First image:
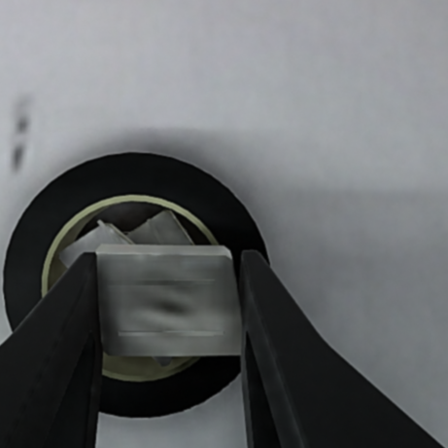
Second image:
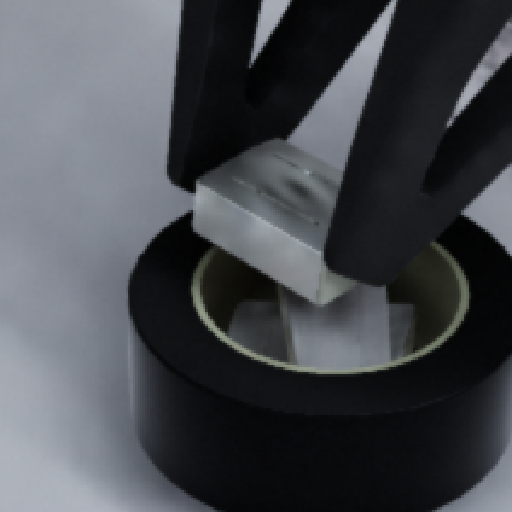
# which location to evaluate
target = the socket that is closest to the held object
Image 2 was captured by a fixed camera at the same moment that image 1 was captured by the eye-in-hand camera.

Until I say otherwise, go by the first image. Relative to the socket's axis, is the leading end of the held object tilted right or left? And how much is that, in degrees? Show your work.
Leading end at [171, 293]
10 mm back along its center line: [170, 308]
If it were straight, that would be at [170, 302]
The difference has a component of 0.5 px left
At about 5.5 px/mm, that's 0.5 / 5.5 = 0.1 mm
Its tail end leans asin(0.1 / 10) = 1° that way, so its leading end points right
Final answer: right, 1°
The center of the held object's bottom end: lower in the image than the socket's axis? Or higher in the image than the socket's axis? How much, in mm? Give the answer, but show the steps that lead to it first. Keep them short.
Leading end at [171, 293], socket at [134, 290]
Gap along the axis ≈ 3.9 mm
Pushed straight in, it lands at [172, 290]
Its miss has a component of 1.2 px up in the image
Scale that way ≈ 4.76 px/mm
Offset = 1.2 / 4.76 = 0.3 mm
Final answer: higher, 0.3 mm
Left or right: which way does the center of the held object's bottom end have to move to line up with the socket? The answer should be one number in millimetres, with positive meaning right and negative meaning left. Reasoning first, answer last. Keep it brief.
Leading end at [171, 293], socket at [134, 290]
Gap along the axis ≈ 3.9 mm
Pushed straight in, it lands at [172, 290]
Its miss has a component of 37.4 px right
Scale that way ≈ 4.85 px/mm
Offset = 37.4 / 4.85 = 7.7 mm
Final answer: -7.7
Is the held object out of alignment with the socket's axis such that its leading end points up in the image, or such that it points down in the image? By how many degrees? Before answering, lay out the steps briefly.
Leading end at [171, 293]
10 mm back along its center line: [170, 308]
If it were straight, that would be at [170, 302]
The difference has a component of 6.1 px down in the image
At about 5.36 px/mm, that's 6.1 / 5.36 = 1.1 mm
Its tail end leans asin(1.1 / 10) = 6° that way, so its leading end points up in the image
Final answer: up, 6°
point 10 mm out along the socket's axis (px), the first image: [130, 299]
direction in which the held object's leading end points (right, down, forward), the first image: [0.03, -0.07, 1.00]
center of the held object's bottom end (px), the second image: [292, 242]
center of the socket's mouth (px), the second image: [332, 286]
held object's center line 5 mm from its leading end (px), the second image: [296, 212]
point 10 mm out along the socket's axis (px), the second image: [334, 228]
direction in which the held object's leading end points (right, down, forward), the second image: [-0.18, 0.87, 0.46]
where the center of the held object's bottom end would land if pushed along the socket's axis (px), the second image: [291, 264]
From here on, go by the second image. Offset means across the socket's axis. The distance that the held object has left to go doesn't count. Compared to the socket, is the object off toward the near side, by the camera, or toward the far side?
Toward the far side, 4.9 mm.
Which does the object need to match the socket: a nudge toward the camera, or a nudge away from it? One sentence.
It needs a nudge toward the camera.
